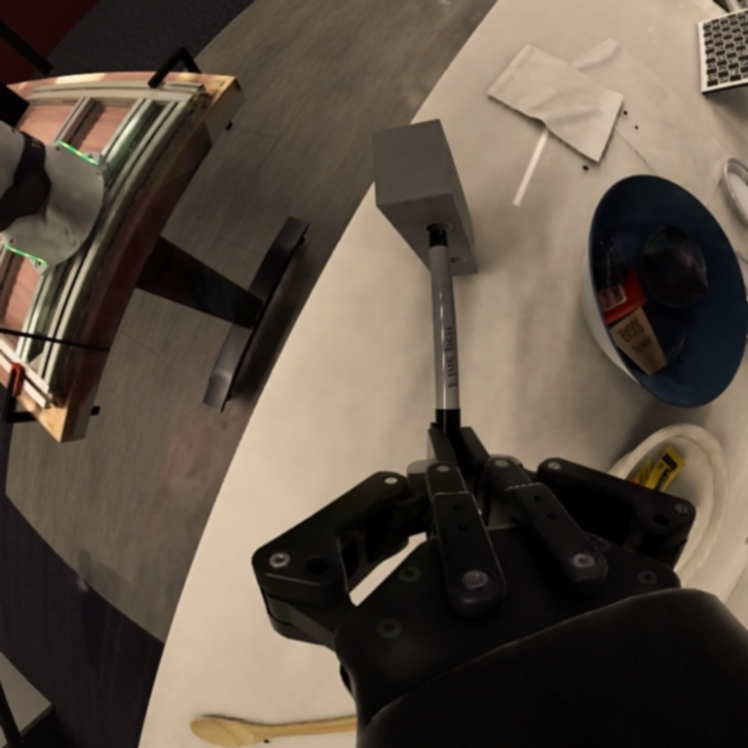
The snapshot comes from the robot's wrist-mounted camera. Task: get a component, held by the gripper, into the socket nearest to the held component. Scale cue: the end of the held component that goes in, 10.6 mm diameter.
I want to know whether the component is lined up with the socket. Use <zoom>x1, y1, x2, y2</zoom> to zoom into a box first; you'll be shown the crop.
<zoom>390, 210, 490, 310</zoom>
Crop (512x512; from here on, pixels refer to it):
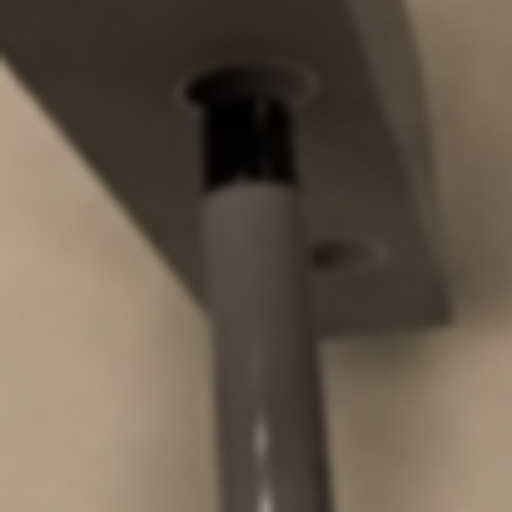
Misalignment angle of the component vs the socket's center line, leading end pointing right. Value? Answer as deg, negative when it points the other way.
+0.7
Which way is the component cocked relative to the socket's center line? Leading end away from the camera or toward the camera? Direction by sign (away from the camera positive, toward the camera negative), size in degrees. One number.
+0.3
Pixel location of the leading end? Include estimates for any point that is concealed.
(246,110)
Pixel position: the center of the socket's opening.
(247,89)
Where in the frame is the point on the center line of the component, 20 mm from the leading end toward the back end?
(262,305)
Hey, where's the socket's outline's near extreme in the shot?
(244,63)
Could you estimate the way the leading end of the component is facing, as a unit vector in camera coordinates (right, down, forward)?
[-0.03, -1.00, 0.03]
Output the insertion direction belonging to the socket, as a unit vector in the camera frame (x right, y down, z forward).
[-0.05, -1.00, 0.02]
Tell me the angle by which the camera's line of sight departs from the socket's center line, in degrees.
66.5 degrees
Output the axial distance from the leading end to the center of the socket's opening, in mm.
3.2 mm
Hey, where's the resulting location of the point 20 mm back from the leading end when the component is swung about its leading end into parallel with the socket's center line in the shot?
(264,305)
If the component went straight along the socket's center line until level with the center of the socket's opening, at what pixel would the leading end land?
(243,80)
